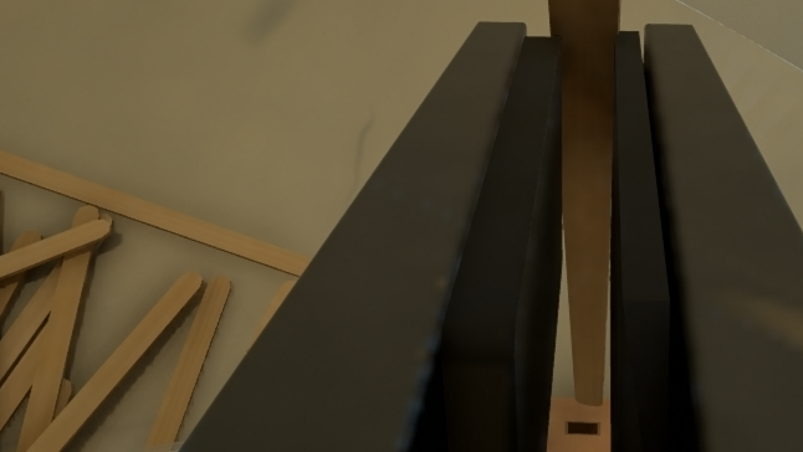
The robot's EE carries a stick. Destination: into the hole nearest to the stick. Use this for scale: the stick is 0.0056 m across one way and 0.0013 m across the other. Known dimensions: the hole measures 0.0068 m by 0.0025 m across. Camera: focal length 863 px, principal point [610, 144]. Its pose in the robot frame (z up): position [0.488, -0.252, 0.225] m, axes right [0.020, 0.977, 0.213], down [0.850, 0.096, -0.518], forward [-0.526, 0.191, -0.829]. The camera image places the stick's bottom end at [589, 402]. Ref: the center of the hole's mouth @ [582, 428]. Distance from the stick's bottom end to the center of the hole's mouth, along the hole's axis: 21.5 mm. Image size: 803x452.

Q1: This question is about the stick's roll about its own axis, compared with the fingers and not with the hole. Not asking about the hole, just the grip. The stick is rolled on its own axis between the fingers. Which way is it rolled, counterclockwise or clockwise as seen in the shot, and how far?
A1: Clockwise, 9°

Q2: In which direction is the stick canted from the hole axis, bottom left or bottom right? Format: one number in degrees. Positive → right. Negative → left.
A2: 11

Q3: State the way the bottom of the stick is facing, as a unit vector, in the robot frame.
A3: [-0.02, 0.20, -0.98]

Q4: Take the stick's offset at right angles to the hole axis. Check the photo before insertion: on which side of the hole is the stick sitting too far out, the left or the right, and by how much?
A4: The left, 3 mm

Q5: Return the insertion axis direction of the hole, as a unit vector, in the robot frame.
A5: [0.00, 0.00, -1.00]

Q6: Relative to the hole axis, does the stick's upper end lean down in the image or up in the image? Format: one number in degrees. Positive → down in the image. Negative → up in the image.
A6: 1

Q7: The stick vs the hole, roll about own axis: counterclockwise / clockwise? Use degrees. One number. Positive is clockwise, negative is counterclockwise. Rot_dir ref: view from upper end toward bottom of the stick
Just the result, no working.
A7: 11
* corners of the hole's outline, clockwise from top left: [568, 422], [597, 423], [597, 434], [568, 433]
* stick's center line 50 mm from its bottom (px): [588, 321]
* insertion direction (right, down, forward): [-0.21, 0.52, 0.83]
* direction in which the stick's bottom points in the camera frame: [-0.02, 0.51, 0.86]
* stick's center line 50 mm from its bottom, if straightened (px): [651, 316]
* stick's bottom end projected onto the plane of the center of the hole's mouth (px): [571, 428]
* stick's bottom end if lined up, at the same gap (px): [602, 402]
